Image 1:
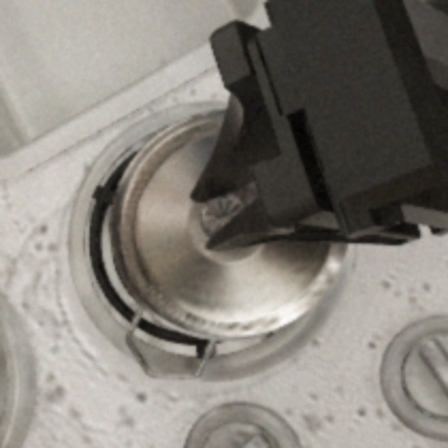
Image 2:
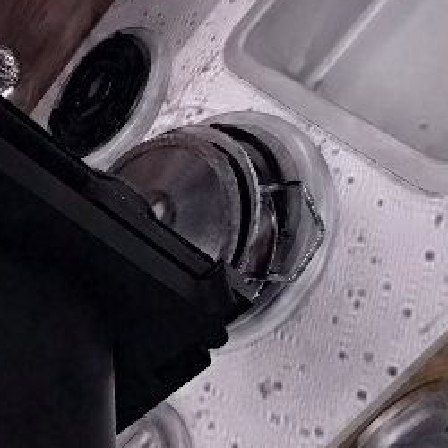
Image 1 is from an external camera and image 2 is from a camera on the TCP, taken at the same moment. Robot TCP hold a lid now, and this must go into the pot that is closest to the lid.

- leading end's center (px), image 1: [230, 225]
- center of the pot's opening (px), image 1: [224, 222]
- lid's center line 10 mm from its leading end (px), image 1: [226, 220]
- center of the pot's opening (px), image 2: [158, 224]
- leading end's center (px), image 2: [146, 229]
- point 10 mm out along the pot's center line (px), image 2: [144, 216]
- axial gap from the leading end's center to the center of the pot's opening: 0.0064 m
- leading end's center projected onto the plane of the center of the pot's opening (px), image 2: [155, 233]
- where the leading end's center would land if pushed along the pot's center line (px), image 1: [233, 227]
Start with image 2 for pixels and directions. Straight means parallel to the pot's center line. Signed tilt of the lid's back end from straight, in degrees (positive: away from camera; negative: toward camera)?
-3°
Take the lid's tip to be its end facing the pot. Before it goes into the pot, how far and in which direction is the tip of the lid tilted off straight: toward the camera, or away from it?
3° away from the camera
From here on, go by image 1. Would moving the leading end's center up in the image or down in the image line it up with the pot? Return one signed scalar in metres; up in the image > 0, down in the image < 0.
+0.0027
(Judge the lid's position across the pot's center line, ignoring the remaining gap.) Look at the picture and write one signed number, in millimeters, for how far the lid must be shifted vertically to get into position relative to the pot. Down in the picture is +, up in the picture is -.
-2.7 mm
